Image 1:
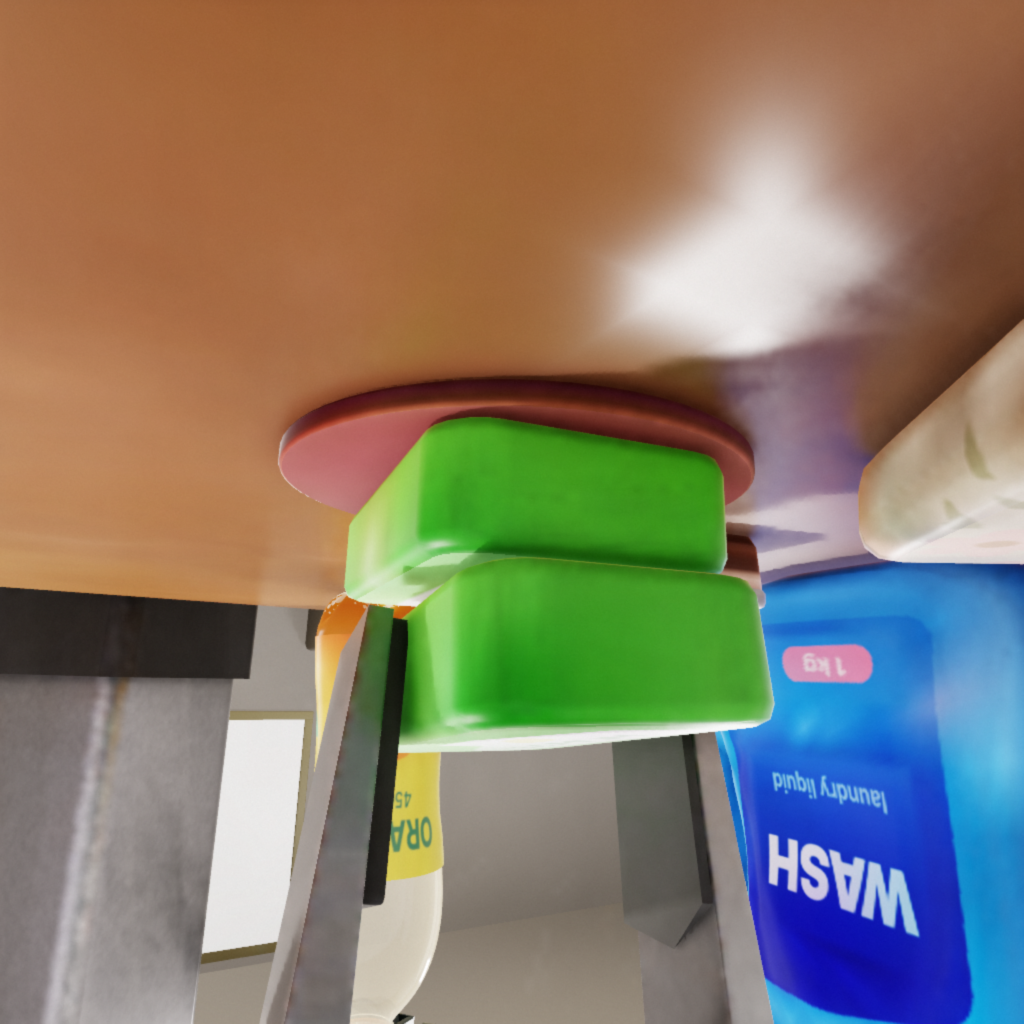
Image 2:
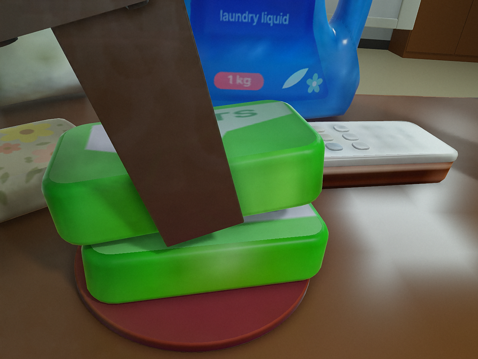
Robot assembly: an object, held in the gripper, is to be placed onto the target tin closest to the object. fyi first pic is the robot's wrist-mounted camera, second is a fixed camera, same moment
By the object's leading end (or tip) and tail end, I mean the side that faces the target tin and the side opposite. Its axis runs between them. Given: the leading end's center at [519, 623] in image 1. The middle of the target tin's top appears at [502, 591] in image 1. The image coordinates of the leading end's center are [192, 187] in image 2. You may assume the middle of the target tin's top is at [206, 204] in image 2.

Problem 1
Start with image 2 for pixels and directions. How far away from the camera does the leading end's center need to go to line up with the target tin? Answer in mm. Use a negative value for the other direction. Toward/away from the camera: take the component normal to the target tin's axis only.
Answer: -0.8
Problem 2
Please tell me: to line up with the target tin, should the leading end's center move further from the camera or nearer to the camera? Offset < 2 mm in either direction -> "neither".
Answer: neither
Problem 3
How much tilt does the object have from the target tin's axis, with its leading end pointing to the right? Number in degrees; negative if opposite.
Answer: +8
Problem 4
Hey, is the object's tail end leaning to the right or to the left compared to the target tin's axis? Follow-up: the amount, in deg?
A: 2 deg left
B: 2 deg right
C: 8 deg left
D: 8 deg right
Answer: C
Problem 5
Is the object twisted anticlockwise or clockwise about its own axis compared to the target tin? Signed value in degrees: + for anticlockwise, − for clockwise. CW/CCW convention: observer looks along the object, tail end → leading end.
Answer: -1
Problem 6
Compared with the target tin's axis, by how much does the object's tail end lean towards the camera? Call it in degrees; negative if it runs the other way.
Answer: +1
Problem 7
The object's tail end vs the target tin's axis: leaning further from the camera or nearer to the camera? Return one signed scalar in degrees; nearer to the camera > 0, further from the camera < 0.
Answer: +1
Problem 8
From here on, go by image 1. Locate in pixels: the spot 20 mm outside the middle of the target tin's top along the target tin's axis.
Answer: [499, 695]
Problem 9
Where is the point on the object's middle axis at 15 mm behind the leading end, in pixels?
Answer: [522, 704]
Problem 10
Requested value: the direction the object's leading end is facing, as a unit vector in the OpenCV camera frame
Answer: [-0.03, -0.94, 0.35]
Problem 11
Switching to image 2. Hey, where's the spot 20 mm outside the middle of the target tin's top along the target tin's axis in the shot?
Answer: [208, 156]
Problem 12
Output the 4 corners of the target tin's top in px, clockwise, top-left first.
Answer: [92, 175], [287, 166], [338, 237], [78, 262]
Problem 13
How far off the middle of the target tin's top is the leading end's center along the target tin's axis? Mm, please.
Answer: 6.5 mm
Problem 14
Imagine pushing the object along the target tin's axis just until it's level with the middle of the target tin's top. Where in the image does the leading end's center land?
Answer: [191, 202]
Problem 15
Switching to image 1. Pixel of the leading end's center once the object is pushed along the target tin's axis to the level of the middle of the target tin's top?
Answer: [519, 589]
